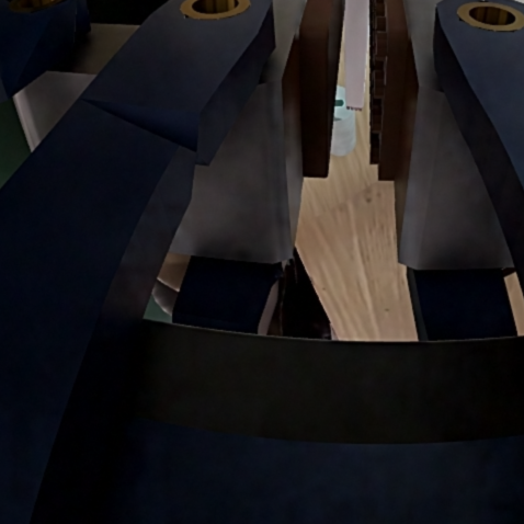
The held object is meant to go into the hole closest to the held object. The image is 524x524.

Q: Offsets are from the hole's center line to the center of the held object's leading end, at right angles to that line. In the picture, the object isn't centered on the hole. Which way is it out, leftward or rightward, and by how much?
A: Rightward, 7 mm
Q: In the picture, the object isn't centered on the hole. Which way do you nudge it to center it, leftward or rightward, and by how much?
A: Leftward, 7 mm
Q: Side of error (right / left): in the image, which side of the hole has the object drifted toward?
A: Right
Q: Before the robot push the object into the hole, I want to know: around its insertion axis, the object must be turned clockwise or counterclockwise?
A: Counterclockwise
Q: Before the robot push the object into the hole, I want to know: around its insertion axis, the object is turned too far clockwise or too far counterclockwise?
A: Too far clockwise
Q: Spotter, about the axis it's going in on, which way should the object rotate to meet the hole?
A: Counterclockwise
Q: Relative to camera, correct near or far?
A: Far
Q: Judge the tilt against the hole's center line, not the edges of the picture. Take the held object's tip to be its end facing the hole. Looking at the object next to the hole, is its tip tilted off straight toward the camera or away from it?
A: Its tip is tilted off away from the camera.
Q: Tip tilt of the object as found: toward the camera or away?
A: As found, the tip is tilted 2° away from the camera.
